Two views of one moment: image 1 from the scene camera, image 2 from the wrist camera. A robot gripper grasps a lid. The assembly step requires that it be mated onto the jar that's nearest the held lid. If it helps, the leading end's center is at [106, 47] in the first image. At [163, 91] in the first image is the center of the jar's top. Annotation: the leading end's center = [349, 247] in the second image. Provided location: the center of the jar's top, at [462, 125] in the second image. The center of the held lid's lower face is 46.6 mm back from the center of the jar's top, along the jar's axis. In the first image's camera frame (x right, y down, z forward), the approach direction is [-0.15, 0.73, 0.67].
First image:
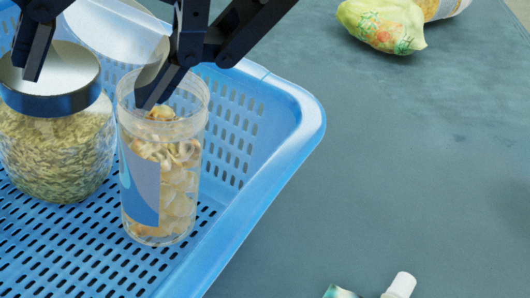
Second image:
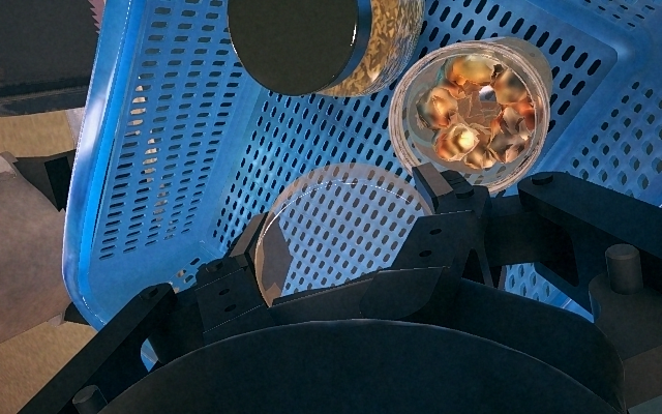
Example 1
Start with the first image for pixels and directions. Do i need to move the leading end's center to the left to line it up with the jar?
no
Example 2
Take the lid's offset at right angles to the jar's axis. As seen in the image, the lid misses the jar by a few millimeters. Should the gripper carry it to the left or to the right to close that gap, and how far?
To the right, 29.6 mm
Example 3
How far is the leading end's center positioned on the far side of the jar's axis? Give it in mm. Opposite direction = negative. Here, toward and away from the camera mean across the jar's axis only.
-25.5
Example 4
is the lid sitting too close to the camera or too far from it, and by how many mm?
too close to the camera, 25.5 mm
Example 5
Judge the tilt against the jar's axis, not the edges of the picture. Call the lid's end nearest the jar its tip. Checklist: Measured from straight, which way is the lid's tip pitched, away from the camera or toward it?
The tip is pitched 5° away from the camera.
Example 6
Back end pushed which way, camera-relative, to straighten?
Away from the camera.
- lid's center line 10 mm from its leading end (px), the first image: [114, 32]
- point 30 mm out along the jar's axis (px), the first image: [165, 48]
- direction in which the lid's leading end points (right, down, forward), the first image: [-0.52, 0.61, 0.60]
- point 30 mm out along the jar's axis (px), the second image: [443, 143]
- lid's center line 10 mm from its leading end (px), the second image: [349, 262]
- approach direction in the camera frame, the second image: [0.42, -0.33, 0.85]
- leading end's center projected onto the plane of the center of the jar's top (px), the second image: [395, 199]
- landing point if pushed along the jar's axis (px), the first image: [110, 119]
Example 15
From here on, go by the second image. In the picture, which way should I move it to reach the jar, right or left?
right
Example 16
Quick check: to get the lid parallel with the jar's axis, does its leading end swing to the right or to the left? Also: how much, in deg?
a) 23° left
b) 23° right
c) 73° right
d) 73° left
b
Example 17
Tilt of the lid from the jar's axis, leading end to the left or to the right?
left
